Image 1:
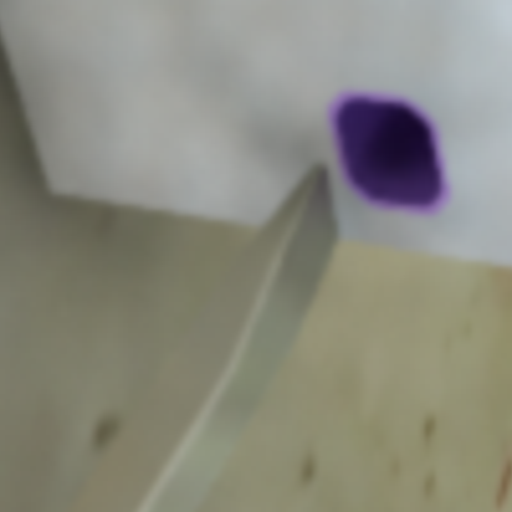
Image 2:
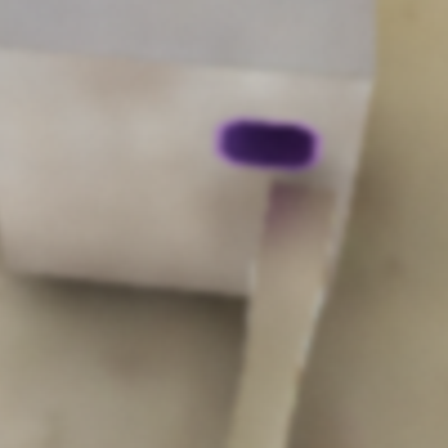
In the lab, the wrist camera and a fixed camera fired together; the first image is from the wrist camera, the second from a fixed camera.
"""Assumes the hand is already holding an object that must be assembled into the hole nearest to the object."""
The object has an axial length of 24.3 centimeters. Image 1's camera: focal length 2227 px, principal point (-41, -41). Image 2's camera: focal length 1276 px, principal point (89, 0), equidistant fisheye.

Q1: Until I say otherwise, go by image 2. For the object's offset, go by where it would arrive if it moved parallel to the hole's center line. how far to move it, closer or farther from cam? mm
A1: closer, 6 mm

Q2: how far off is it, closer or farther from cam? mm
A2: farther, 6 mm

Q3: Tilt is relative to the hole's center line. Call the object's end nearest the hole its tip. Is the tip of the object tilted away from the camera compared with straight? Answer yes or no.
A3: yes

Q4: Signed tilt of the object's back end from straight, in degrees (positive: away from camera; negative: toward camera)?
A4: -2°

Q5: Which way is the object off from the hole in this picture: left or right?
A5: right

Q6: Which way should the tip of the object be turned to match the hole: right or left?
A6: Left

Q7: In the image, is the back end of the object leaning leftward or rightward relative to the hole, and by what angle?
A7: Leftward, 5°

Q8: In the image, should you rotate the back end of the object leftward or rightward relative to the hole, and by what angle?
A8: Rightward, 5°
